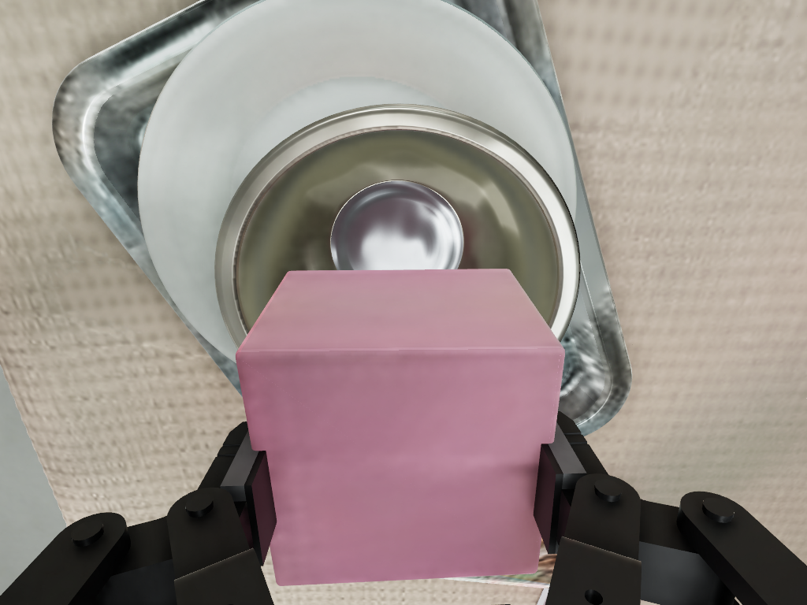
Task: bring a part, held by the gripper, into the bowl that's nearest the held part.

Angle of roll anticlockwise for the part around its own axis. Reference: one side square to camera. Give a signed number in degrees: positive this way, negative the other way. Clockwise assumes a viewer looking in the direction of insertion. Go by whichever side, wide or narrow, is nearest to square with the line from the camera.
0

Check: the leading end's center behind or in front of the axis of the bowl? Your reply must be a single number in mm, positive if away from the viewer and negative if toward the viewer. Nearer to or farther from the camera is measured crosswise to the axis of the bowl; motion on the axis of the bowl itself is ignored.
13

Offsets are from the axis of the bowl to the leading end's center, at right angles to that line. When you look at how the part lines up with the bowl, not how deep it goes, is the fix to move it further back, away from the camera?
No

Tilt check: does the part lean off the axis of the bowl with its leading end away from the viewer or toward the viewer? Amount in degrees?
6 deg away

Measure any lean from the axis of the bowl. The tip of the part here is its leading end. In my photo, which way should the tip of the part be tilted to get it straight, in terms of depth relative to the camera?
Toward the camera
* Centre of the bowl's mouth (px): (399, 299)
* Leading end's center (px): (402, 364)
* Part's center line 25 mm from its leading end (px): (403, 405)
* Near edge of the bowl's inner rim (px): (392, 126)
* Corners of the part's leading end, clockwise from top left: (286, 270), (510, 263), (499, 444), (309, 450)
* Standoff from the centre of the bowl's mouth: 23 mm
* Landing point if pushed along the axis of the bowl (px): (400, 329)
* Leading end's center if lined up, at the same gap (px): (400, 331)
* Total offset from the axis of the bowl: 13 mm
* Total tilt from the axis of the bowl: 6 deg
